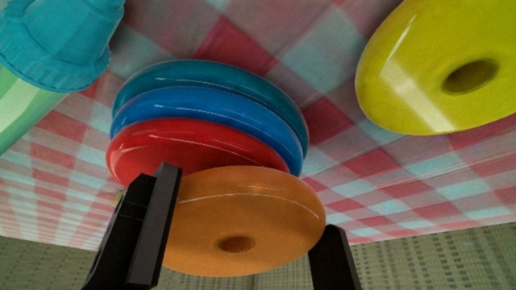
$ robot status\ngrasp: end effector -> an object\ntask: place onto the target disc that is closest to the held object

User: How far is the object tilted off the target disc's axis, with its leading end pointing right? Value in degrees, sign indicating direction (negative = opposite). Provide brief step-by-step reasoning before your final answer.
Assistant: Leading end at [236, 220]
10 mm back along its center line: [237, 239]
If it were straight, that would be at [233, 240]
The difference has a component of 2.8 px right
At about 2.05 px/mm, that's 2.8 / 2.05 = 1.4 mm
Its rear end leans asin(1.4 / 10) = 8° that way, so its leading end points left
Answer: -8
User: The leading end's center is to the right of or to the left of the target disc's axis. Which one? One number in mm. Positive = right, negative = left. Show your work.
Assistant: Leading end at [236, 220], target disc at [200, 190]
Gap along the axis ≈ 14.0 mm
Pushed straight on, it lands at [239, 194]
Its miss has a component of 38.9 px right
Scale that way ≈ 1.84 px/mm
Offset = 38.9 / 1.84 = 21.1 mm
Answer: +21.1
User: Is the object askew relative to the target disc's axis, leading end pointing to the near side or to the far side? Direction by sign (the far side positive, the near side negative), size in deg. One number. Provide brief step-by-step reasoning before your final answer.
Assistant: If it were straight, the object would be seen about 74° from end-on
It's seen about 59° from end-on
Its rear end leans 74 - 59 = 15° to the near side, so its leading end points to the far side
Answer: +15
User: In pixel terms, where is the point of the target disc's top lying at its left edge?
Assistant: [110, 176]
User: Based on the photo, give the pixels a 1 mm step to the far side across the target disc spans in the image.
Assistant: 0.7
